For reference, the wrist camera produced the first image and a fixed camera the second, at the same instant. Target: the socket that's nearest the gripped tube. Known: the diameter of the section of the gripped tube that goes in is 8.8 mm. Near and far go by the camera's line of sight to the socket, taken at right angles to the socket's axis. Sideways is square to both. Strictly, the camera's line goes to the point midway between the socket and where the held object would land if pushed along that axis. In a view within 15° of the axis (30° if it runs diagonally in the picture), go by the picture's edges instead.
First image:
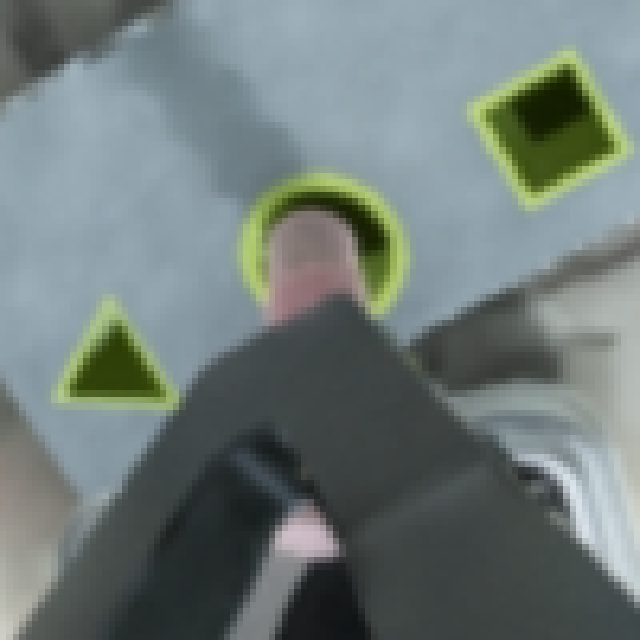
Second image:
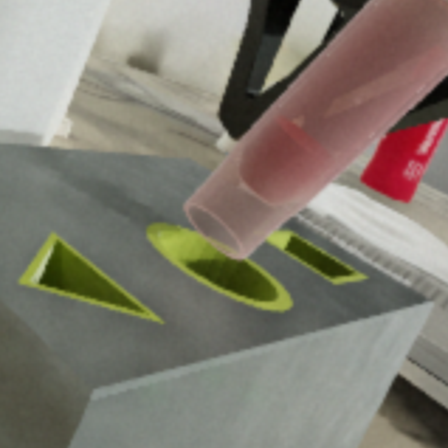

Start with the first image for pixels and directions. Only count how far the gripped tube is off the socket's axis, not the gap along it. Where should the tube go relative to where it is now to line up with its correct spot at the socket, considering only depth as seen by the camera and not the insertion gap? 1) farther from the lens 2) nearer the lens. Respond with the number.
1

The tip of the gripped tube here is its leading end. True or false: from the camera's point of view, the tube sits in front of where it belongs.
True

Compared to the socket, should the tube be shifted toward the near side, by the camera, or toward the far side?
Toward the far side, 1.3 mm.

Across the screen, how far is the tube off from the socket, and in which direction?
1.3 mm to the left

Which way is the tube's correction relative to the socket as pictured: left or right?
Right

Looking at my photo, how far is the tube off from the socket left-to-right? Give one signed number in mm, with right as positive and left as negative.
-1.3 mm

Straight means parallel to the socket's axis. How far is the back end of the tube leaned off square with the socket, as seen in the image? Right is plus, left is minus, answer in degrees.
15°

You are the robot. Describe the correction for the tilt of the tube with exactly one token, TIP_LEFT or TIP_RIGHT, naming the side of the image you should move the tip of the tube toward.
TIP_RIGHT

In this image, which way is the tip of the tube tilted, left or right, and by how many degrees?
Left, 15 degrees

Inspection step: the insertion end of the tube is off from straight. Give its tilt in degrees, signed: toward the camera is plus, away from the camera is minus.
8°

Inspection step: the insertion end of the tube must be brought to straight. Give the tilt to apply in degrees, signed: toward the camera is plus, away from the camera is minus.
-8°

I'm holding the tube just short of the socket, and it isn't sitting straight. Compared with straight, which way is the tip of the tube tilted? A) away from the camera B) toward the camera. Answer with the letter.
B
